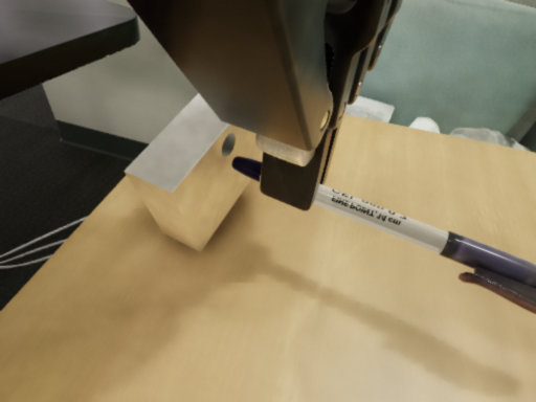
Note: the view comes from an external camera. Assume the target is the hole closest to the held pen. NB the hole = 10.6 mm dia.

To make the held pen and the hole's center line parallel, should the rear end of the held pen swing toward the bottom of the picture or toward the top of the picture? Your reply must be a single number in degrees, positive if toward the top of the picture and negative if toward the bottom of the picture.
-0.3
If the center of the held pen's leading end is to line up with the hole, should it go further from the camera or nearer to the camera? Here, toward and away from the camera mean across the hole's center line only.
Nearer
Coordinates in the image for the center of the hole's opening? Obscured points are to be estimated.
(228, 145)
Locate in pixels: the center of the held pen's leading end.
(233, 161)
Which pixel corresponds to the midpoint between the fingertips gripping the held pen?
(290, 187)
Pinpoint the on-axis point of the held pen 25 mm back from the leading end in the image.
(285, 182)
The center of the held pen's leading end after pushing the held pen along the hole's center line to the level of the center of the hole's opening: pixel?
(226, 158)
